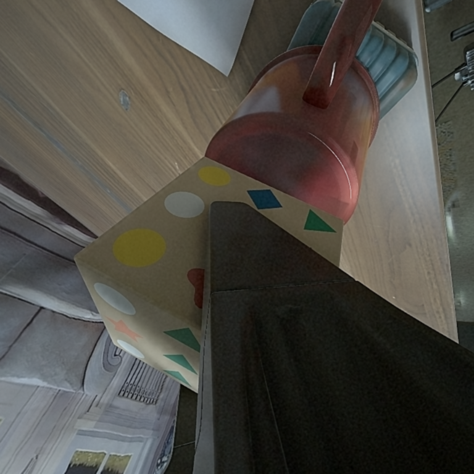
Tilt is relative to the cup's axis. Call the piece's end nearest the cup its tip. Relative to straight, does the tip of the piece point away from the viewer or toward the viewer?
away

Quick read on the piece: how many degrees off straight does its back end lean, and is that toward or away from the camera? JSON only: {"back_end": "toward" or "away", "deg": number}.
{"back_end": "toward", "deg": 10}
